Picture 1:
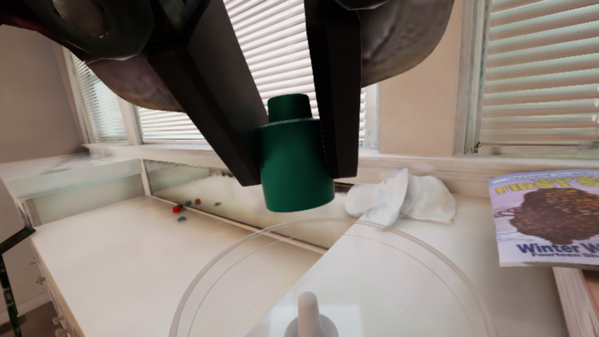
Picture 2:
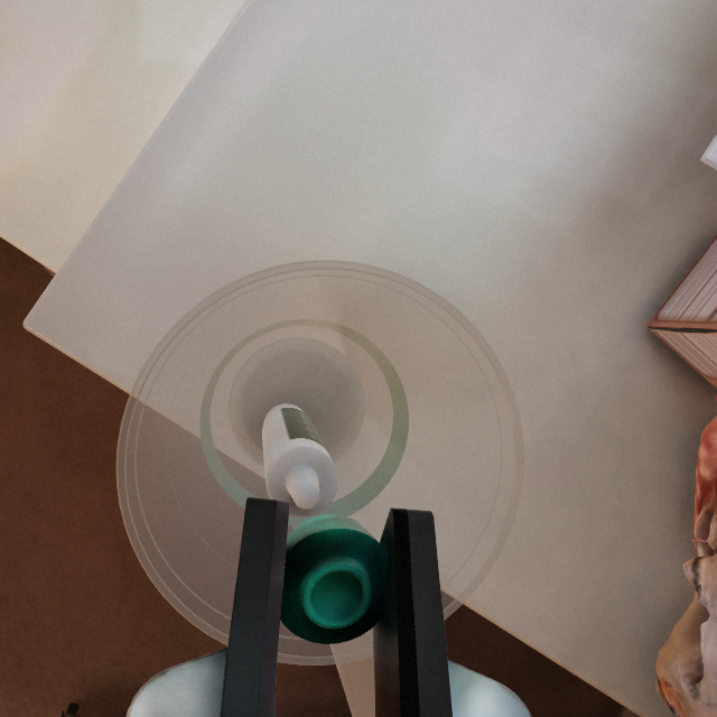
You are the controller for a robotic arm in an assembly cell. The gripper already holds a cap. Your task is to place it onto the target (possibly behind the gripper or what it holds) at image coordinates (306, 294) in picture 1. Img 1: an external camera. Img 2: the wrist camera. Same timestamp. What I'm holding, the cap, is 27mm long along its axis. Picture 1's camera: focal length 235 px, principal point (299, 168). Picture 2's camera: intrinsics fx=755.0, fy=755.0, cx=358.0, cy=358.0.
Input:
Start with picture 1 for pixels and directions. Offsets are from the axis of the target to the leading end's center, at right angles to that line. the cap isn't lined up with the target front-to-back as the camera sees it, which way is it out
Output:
forward, toward the camera
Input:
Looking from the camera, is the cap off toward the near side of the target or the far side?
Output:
Near side
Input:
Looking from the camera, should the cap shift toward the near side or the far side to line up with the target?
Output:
Far side
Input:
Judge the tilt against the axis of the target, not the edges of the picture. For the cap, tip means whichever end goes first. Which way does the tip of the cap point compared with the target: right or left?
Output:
Right
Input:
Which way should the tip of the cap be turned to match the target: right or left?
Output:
Left
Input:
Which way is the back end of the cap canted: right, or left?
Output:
It's canted left.
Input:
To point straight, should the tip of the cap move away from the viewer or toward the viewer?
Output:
away
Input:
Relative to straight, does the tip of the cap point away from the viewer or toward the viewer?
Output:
toward
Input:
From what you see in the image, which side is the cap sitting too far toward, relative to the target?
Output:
The right
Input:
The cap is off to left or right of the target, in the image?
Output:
Right
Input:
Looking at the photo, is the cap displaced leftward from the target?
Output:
No
